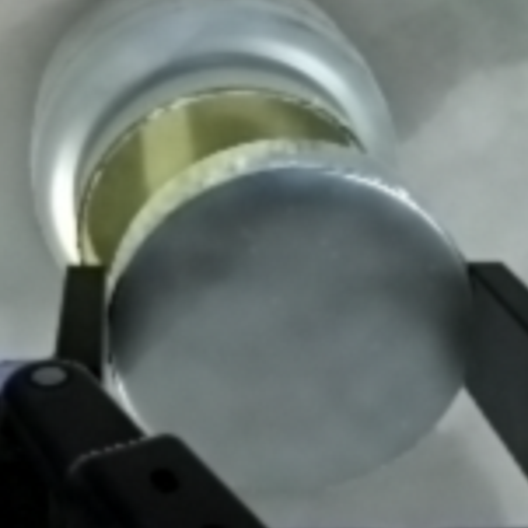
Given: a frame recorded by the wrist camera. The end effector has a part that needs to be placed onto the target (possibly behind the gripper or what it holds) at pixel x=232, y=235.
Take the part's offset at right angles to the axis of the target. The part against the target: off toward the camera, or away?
away
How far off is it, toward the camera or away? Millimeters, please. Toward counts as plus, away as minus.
-10.9 mm
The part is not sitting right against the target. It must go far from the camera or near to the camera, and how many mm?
Near to the camera, by 10.9 mm.
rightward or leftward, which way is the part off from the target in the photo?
rightward
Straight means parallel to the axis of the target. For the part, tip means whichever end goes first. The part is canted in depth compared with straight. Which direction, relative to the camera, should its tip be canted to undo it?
Toward the camera
